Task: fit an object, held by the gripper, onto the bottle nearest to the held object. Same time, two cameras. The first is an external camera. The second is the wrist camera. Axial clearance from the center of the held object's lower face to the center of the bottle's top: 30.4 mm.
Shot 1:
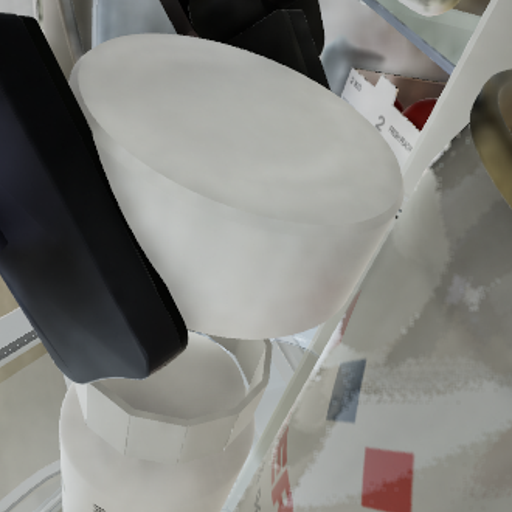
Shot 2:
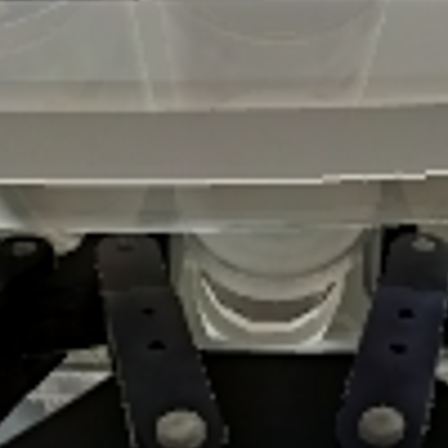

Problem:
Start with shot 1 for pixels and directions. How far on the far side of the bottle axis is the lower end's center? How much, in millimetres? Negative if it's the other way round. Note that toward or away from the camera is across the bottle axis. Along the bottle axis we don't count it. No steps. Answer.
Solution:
-1.5
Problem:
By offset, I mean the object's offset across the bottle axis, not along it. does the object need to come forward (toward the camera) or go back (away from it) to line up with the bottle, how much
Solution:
back, 1.5 mm
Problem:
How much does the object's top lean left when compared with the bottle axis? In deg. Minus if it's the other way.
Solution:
-1.3
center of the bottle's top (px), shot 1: (181, 341)
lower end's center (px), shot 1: (222, 229)
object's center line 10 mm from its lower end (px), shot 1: (239, 174)
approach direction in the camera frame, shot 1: [-0.33, 0.62, 0.71]
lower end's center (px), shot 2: (275, 208)
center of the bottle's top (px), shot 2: (270, 254)
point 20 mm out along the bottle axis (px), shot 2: (273, 232)
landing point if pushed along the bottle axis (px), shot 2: (271, 244)
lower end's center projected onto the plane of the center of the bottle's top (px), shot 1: (190, 350)
